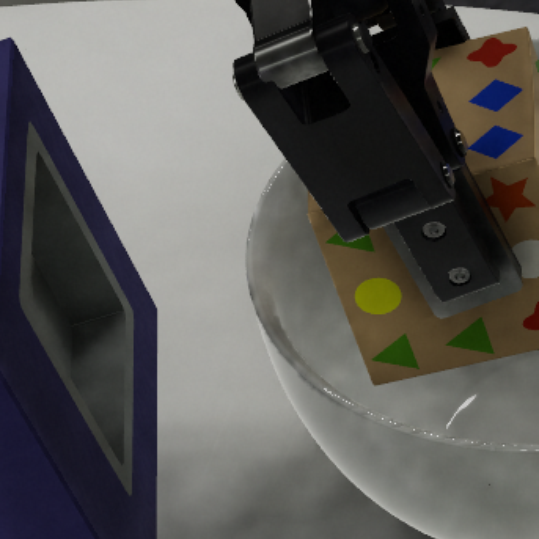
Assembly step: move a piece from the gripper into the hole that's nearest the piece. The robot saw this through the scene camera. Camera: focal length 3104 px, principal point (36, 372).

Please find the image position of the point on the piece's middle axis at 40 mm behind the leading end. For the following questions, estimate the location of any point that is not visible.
(502, 194)
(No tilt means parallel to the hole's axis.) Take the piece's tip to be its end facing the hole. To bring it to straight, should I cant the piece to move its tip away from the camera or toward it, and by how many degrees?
Tip away from the camera, 2°
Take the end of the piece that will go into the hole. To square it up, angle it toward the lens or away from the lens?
Away from the lens
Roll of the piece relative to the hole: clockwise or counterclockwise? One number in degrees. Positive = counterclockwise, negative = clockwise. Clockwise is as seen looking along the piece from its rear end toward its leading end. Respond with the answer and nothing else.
-4
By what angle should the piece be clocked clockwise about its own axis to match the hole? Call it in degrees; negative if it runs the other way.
-4
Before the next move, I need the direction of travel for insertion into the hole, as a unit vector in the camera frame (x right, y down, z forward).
[-0.92, 0.27, 0.29]
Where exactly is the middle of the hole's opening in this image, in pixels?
(79, 308)
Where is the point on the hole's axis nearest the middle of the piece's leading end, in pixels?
(337, 232)
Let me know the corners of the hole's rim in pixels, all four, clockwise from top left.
(36, 147), (125, 310), (123, 470), (29, 305)
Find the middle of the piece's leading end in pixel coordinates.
(337, 233)
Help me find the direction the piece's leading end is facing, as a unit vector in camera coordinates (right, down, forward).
[-0.94, 0.22, 0.26]
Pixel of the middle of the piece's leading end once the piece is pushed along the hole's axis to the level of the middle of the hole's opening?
(79, 309)
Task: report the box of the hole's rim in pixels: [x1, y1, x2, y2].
[29, 147, 125, 470]
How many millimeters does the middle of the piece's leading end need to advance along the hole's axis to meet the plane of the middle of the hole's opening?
66.2 mm
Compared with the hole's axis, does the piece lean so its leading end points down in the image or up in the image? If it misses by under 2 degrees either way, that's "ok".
up
